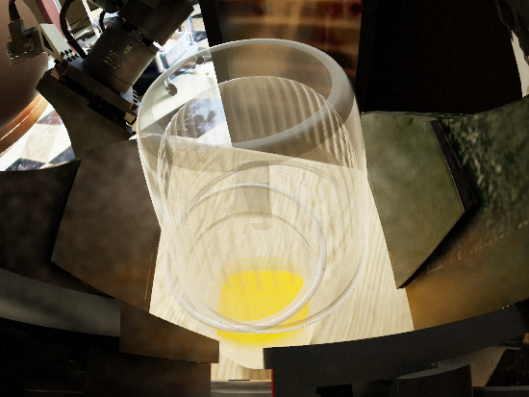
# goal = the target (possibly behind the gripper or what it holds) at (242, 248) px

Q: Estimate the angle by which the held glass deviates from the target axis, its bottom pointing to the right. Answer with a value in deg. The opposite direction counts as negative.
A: 1
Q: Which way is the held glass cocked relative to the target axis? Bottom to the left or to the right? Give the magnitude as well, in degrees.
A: 1° right
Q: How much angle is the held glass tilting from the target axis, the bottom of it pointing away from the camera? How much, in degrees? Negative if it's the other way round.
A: -1
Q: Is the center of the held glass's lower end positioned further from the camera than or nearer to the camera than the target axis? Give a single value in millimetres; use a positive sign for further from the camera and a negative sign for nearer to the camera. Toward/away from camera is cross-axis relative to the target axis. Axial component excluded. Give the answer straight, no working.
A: 2.3
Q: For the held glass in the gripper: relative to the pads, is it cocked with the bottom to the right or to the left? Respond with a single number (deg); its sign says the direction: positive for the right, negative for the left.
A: 0
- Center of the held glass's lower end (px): (269, 235)
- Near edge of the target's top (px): (258, 330)
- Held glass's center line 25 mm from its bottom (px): (263, 203)
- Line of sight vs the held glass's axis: 30°
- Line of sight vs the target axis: 27°
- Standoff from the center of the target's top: 2.5 mm
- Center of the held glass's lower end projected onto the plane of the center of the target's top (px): (269, 238)
